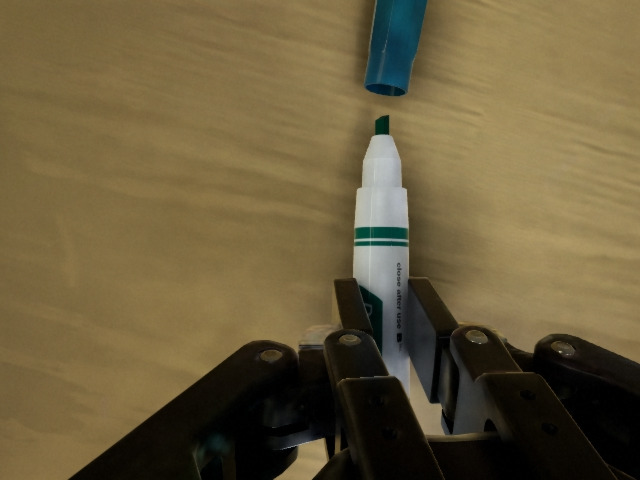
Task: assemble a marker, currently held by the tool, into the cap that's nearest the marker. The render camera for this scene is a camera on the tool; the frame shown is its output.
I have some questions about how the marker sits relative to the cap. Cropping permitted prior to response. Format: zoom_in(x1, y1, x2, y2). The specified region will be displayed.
zoom_in(340, 60, 470, 190)
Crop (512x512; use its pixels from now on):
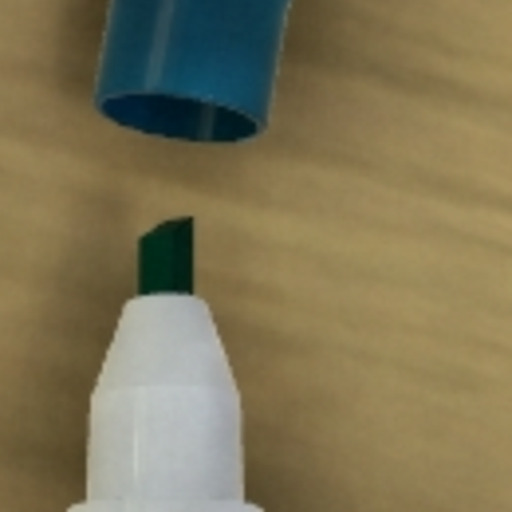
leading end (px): [171, 214]
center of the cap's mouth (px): [179, 118]
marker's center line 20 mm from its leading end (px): [169, 457]
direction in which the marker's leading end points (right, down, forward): [0.02, -1.00, 0.06]
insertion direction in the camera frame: [0.17, -0.99, -0.03]
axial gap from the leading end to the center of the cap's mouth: 8.4 mm
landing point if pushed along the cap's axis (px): [189, 111]

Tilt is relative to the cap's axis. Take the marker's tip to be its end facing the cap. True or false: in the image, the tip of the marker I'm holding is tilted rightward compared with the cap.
False

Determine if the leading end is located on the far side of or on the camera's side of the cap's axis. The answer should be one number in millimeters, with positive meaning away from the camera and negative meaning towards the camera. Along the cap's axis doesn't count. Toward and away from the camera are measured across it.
-2.6

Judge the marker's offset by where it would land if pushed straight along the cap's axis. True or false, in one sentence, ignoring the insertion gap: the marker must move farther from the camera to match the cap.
True, it must move farther from the camera.

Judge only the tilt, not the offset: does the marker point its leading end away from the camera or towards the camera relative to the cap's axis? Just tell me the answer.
away

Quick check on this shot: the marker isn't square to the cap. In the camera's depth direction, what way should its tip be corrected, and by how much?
Toward the camera, 4°
